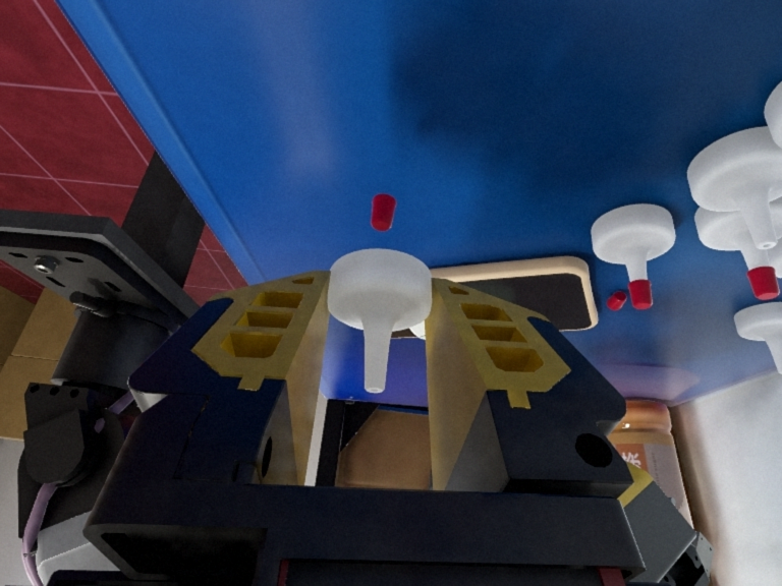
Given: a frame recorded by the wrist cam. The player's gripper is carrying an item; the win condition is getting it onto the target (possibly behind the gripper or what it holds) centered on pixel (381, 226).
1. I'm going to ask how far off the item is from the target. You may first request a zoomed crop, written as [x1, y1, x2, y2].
[260, 180, 470, 390]
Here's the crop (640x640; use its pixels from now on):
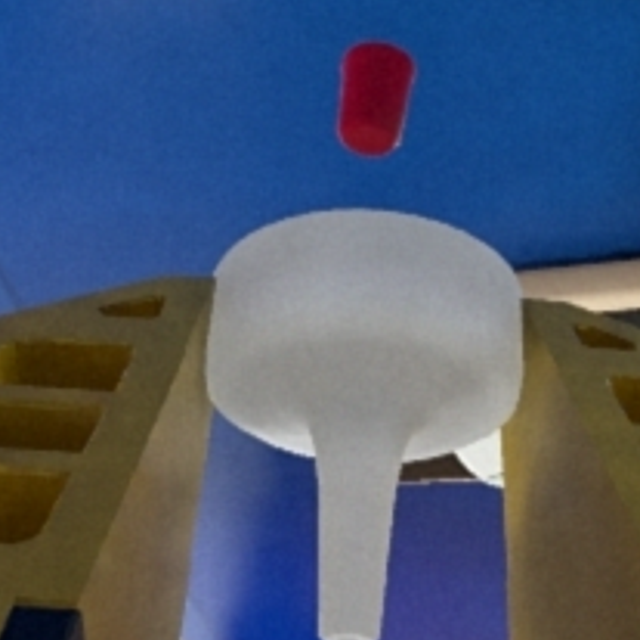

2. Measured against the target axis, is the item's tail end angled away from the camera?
No

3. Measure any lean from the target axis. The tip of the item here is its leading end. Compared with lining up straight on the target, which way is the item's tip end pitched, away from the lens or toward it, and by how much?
Away from the lens, 5.0°
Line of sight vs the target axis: 55.9°

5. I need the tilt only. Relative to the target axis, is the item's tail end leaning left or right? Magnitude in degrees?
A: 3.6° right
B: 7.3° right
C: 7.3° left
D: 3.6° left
A
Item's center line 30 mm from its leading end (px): [352, 578]
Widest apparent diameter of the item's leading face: 312 px
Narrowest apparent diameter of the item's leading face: 168 px
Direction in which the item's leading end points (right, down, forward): [0.03, -0.86, 0.51]

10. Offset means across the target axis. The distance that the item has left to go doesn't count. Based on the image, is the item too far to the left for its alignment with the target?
No

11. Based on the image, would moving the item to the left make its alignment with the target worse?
No
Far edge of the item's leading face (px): [357, 376]
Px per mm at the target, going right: 9.0
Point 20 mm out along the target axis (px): [346, 300]
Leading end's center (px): [367, 301]
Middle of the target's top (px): [368, 141]
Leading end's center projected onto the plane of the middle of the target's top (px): [389, 134]
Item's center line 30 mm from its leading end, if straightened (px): [330, 585]
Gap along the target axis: 20.8 mm
